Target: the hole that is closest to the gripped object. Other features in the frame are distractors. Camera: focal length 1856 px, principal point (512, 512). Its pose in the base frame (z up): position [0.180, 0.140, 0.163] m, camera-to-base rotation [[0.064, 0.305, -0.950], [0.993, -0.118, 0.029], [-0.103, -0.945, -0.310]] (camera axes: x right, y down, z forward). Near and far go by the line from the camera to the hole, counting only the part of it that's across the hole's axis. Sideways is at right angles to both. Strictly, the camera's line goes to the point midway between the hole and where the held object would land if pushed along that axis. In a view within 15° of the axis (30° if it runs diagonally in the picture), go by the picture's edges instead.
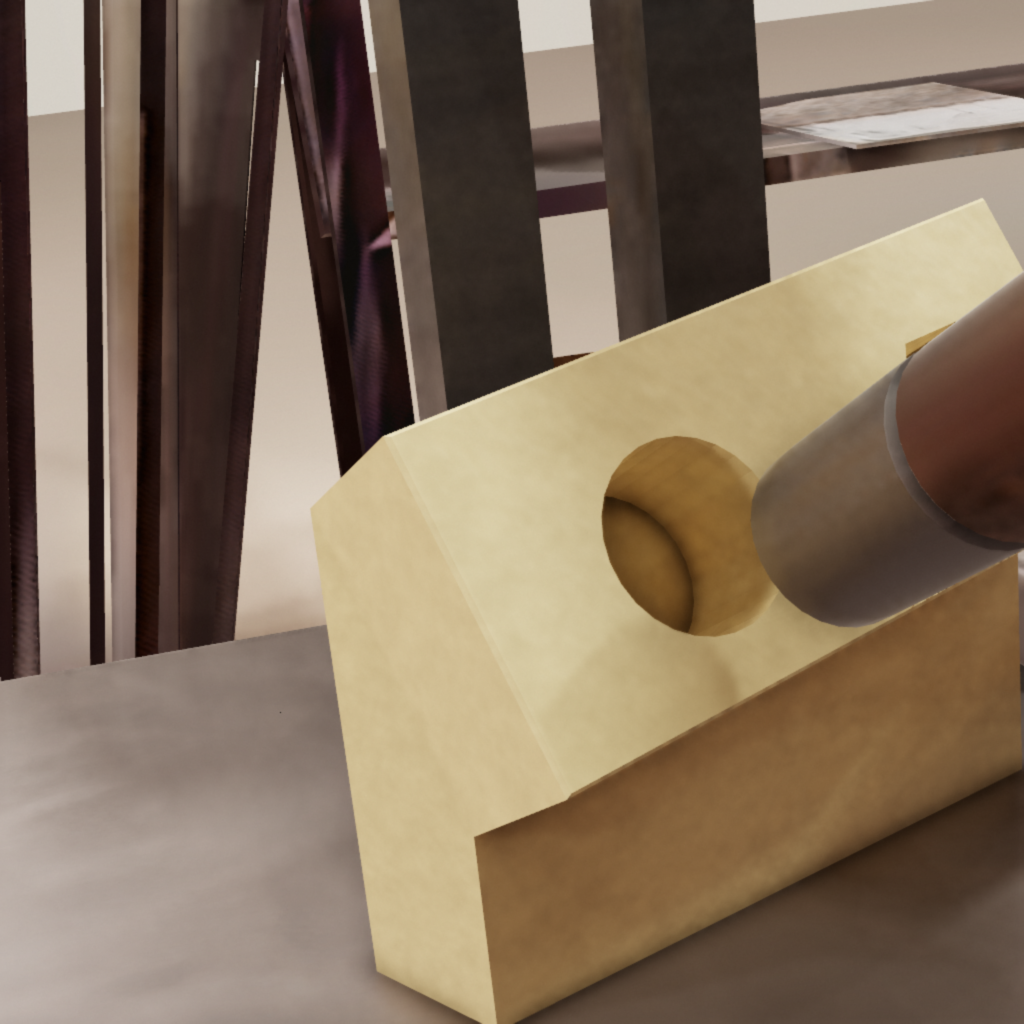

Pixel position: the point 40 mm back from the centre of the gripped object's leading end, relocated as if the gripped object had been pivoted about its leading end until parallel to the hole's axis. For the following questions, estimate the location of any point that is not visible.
(1011, 442)

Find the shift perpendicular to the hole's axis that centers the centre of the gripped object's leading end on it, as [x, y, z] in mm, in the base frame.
[-0.2, -9.0, 7.5]

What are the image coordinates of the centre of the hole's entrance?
(695, 534)

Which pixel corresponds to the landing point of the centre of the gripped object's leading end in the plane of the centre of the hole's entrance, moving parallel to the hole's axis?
(760, 575)

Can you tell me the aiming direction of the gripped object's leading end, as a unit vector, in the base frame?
[-0.73, -0.40, -0.55]

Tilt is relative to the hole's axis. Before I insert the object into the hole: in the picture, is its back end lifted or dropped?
Lifted

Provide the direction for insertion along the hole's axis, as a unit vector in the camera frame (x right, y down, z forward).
[-0.40, 0.30, 0.86]

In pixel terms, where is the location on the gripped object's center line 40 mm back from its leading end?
(1006, 427)

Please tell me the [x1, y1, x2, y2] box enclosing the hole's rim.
[602, 436, 785, 636]

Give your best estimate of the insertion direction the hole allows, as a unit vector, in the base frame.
[-0.75, -0.41, -0.51]

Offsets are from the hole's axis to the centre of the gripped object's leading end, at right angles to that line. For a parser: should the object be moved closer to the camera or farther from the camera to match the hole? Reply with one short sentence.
It should be moved closer to the camera.

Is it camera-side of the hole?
No.

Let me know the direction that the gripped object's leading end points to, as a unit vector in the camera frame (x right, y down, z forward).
[-0.39, 0.35, 0.85]

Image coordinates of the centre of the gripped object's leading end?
(828, 539)

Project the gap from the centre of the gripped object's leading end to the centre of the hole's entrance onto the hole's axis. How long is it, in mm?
18 mm
